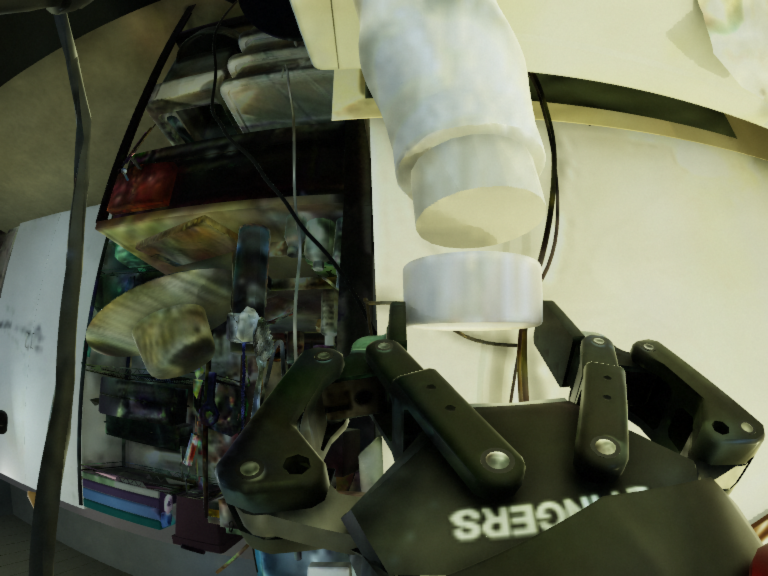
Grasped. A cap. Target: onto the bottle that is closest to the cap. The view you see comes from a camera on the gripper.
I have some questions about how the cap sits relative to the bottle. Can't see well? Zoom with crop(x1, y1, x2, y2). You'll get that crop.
crop(360, 120, 630, 390)
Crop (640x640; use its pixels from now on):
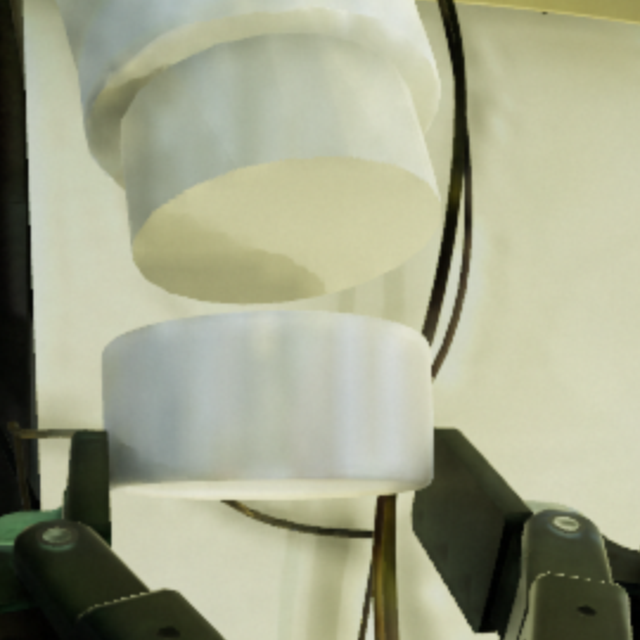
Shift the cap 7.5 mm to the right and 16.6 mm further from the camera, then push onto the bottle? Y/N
No. That move goes the wrong way. Tilt the cap's rear end 6° to the right and 7° nearer to the camera, pivoting on its leading end. Shift the cap 7.5 mm to the right and 16.6 mm nearer to the camera. Then guide it straight on.
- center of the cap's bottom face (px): (265, 349)
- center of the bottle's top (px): (289, 241)
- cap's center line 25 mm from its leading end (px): (268, 483)
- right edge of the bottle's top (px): (443, 218)
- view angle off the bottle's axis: 64°
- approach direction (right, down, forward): [-0.06, -0.95, 0.31]
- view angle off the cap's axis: 78°
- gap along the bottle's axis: 13.2 mm
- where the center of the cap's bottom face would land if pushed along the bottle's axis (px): (256, 285)
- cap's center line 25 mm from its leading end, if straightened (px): (283, 479)
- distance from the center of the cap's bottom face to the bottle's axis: 18.2 mm
